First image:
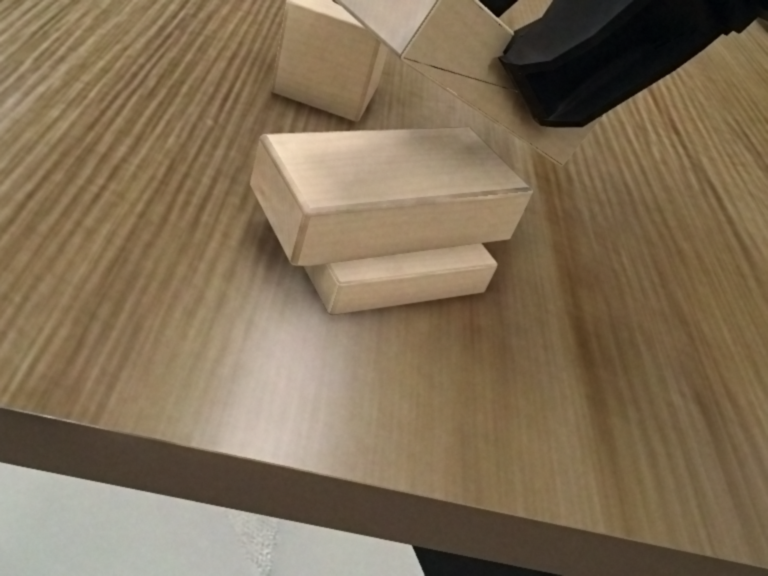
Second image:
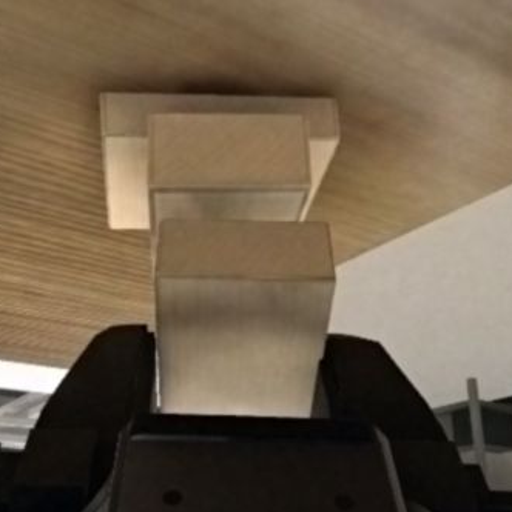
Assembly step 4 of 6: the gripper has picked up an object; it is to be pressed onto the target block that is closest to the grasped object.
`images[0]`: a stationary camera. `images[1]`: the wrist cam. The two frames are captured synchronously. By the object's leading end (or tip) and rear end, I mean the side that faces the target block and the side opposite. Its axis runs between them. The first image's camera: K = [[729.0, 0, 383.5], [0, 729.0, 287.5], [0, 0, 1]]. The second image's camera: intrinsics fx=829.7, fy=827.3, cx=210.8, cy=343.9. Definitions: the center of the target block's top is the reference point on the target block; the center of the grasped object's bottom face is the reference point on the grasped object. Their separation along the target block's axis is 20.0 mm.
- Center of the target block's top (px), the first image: [401, 162]
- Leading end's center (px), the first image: [453, 88]
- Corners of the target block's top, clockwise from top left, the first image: [254, 131], [471, 123], [536, 190], [308, 213]
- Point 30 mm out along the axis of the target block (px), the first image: [441, 39]
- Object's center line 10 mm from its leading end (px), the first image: [482, 49]
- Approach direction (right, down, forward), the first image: [-0.26, 0.73, 0.64]
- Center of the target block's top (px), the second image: [221, 256]
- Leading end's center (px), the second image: [236, 339]
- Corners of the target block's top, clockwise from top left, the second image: [146, 189], [314, 188], [274, 303], [154, 304]
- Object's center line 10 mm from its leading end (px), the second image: [237, 378]
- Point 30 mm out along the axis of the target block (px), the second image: [225, 395]
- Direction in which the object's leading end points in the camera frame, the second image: [0.01, -0.73, 0.68]
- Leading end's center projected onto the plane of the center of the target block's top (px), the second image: [233, 245]
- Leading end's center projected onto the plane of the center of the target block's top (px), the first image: [425, 166]
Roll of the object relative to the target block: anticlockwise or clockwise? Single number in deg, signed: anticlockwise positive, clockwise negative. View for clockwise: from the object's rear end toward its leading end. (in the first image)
1
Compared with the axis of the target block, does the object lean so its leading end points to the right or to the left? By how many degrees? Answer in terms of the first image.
Left, 18 degrees
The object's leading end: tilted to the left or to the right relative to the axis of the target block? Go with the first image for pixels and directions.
Left
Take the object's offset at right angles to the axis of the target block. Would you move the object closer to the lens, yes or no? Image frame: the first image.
Yes
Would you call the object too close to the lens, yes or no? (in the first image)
No
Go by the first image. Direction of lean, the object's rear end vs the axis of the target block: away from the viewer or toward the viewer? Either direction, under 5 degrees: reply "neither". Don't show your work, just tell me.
Away
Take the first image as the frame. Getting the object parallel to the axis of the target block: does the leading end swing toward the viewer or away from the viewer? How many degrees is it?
Away, 20 degrees
